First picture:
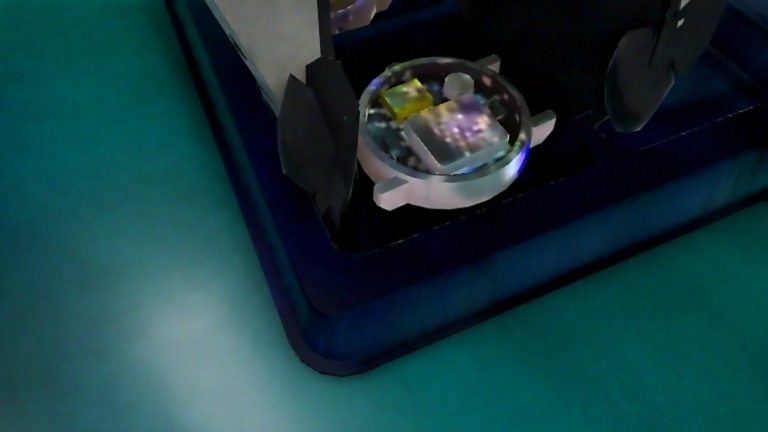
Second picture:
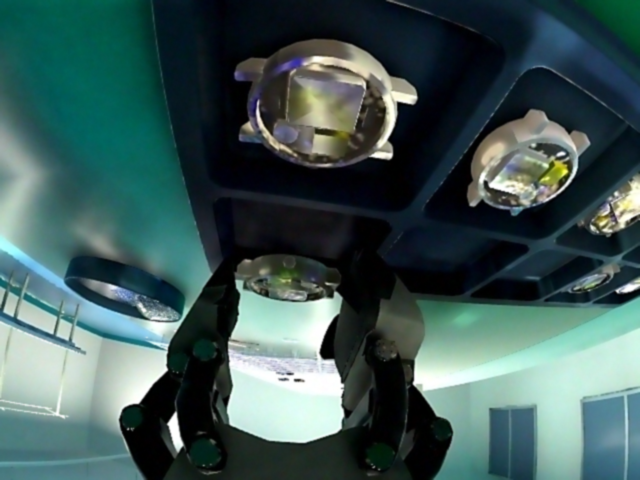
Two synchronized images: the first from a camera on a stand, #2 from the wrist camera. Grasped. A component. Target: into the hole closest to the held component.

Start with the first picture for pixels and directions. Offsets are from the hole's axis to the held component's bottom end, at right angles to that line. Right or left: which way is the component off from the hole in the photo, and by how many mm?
Right, 6 mm
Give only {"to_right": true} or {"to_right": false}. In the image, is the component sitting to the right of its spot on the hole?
{"to_right": true}
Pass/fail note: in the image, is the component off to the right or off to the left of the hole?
Off to the right
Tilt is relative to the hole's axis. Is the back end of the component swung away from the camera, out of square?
No
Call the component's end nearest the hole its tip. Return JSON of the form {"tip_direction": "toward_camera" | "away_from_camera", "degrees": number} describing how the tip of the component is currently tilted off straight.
{"tip_direction": "away_from_camera", "degrees": 2}
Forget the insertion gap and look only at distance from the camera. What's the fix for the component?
Move it away from the camera.
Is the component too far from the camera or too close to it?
Too close to the camera, by 12 mm.
